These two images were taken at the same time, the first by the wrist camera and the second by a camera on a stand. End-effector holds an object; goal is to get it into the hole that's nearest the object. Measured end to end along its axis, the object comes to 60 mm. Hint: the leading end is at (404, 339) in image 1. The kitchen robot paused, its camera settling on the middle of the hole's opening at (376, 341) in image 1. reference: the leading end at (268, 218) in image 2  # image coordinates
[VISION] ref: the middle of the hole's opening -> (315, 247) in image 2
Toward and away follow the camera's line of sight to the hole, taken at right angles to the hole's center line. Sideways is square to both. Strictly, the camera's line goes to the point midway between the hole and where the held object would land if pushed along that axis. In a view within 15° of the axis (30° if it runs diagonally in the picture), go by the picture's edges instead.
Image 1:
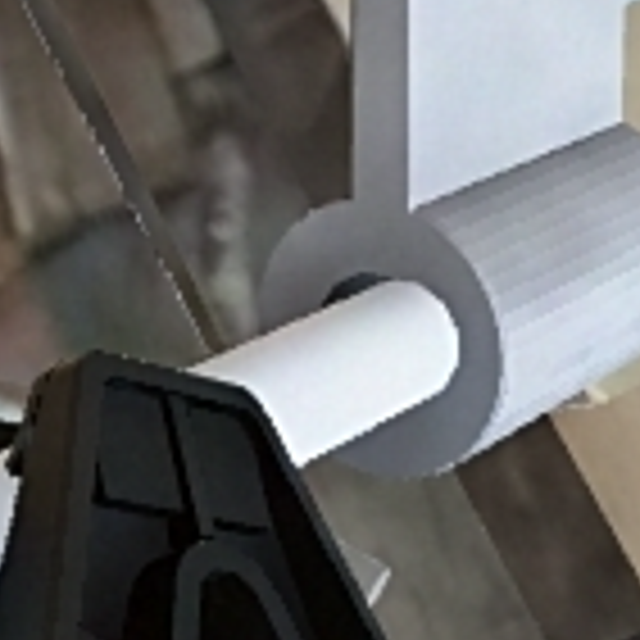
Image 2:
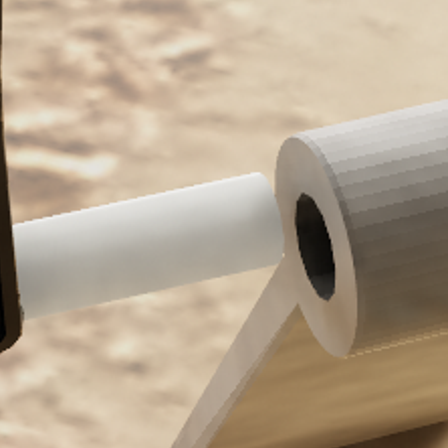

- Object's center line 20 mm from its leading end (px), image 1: (227, 426)
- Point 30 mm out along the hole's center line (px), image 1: (92, 479)
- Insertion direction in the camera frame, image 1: [0.57, -0.26, 0.78]
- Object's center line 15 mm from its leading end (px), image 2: (100, 255)
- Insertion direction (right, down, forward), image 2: [0.92, -0.21, 0.33]
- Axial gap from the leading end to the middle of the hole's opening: 3 mm
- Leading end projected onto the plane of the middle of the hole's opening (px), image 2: (298, 211)
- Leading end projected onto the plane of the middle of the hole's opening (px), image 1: (426, 328)
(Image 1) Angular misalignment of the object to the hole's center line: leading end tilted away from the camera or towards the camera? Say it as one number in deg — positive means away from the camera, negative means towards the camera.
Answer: +1
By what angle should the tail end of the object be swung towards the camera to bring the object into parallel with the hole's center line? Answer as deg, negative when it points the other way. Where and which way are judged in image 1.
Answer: -1
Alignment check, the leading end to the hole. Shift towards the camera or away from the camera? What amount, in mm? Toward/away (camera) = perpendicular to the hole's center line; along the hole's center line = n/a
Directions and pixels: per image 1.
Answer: Away, 4 mm
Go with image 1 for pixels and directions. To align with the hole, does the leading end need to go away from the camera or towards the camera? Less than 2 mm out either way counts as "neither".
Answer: Away
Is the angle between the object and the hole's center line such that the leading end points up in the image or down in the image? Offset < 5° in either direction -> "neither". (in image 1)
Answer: neither
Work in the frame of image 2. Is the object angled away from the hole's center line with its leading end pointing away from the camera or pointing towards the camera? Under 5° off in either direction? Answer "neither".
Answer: neither
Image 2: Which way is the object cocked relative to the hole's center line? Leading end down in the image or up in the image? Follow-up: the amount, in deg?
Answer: Down, 1°
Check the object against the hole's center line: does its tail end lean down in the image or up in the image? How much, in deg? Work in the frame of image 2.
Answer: Up, 1°
